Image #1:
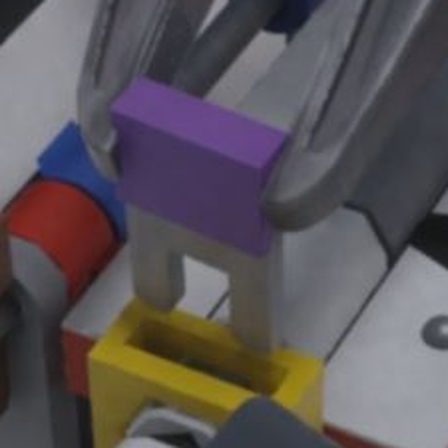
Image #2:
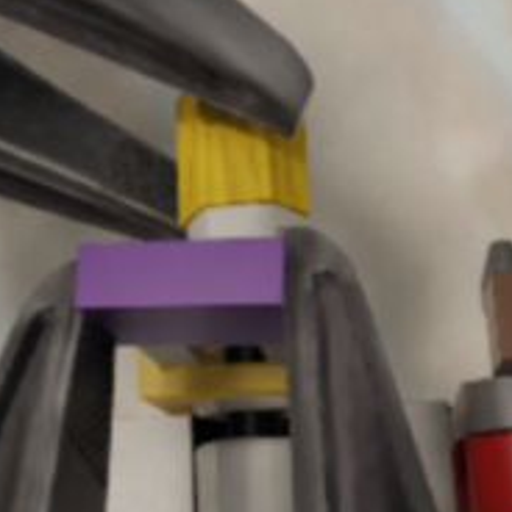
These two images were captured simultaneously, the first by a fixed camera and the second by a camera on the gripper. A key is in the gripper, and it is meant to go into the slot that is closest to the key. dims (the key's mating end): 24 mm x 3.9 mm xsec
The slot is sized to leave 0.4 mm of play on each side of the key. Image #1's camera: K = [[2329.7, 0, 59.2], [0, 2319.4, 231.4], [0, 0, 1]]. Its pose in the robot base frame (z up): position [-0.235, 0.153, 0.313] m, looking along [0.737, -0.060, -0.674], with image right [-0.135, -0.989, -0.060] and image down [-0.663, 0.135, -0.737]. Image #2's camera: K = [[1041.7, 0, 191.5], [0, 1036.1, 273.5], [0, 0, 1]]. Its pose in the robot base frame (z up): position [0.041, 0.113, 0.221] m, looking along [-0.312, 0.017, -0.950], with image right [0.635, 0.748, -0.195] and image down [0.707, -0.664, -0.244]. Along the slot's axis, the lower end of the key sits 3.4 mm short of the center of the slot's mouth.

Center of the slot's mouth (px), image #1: (206, 356)
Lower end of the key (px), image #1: (208, 328)
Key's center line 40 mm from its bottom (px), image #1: (199, 133)
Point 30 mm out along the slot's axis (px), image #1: (202, 206)
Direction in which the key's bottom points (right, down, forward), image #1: [0.08, 0.69, 0.72]
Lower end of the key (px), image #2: (241, 358)
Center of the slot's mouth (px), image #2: (238, 346)
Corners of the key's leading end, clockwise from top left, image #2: (168, 350), (317, 348), (317, 366), (168, 367)
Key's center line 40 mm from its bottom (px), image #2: (182, 279)
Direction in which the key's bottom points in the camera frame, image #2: [0.21, 0.30, 0.93]
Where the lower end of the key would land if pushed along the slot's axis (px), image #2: (245, 362)
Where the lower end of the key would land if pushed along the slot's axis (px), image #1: (208, 344)
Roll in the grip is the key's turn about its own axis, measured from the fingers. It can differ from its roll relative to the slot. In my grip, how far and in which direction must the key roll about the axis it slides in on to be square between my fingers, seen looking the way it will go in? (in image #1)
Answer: 6.0° counterclockwise
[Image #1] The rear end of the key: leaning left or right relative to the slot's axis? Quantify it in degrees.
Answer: Left, 0.9°
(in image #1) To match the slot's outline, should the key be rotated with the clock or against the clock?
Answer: against
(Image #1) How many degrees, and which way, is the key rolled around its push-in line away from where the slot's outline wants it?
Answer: 3.4° clockwise.
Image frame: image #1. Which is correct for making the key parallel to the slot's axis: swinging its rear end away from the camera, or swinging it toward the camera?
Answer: Away
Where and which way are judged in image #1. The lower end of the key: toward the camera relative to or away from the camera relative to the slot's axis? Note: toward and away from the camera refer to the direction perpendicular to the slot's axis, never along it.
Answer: Away
